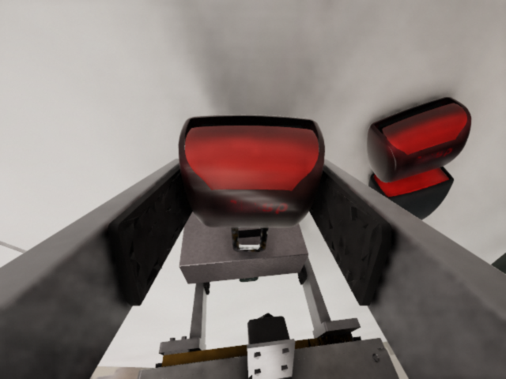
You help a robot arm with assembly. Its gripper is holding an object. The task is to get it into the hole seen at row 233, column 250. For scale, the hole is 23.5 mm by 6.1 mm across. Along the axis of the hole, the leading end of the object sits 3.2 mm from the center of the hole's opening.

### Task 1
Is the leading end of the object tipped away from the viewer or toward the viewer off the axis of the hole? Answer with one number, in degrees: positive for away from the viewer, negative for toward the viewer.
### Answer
0

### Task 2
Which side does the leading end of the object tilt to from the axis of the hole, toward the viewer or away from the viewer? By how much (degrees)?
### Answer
0°

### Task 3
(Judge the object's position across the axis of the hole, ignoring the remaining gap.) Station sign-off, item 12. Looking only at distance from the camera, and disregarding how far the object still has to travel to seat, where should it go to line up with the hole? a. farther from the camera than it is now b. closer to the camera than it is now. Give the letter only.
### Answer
a

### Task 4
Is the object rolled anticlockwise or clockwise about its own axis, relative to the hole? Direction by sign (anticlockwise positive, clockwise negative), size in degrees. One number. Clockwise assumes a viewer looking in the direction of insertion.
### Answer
-6

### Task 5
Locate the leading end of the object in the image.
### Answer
(249, 250)

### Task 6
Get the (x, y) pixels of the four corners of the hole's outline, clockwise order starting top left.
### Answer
(233, 230), (266, 228), (267, 235), (233, 238)

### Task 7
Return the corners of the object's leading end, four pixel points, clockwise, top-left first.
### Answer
(235, 248), (263, 248), (263, 252), (234, 252)

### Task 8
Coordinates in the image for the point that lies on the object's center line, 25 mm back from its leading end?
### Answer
(249, 229)

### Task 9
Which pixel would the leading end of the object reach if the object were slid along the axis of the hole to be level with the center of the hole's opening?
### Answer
(249, 252)

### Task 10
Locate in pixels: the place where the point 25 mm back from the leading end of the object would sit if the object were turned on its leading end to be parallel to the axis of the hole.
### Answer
(250, 228)
